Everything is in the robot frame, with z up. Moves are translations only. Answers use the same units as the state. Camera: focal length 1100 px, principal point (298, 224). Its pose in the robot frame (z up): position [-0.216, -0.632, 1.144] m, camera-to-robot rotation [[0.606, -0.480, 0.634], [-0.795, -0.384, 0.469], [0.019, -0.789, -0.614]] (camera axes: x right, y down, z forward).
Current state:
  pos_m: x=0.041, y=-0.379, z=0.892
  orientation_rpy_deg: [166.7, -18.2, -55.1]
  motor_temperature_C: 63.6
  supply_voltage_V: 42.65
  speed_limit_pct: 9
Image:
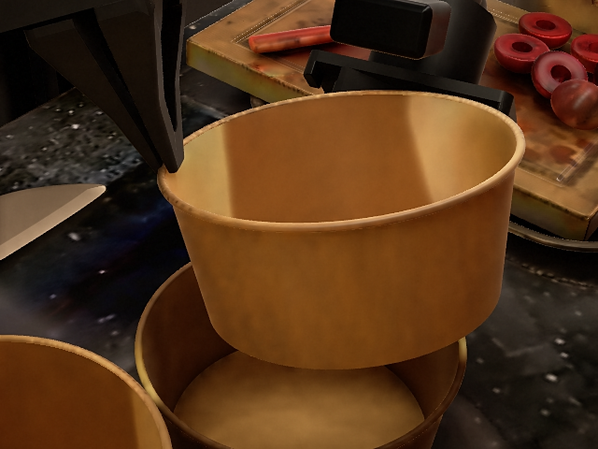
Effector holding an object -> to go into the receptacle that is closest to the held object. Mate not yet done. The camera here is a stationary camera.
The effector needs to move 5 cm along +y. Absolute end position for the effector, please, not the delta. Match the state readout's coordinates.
x=0.041, y=-0.329, z=0.892
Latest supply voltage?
42.65 V
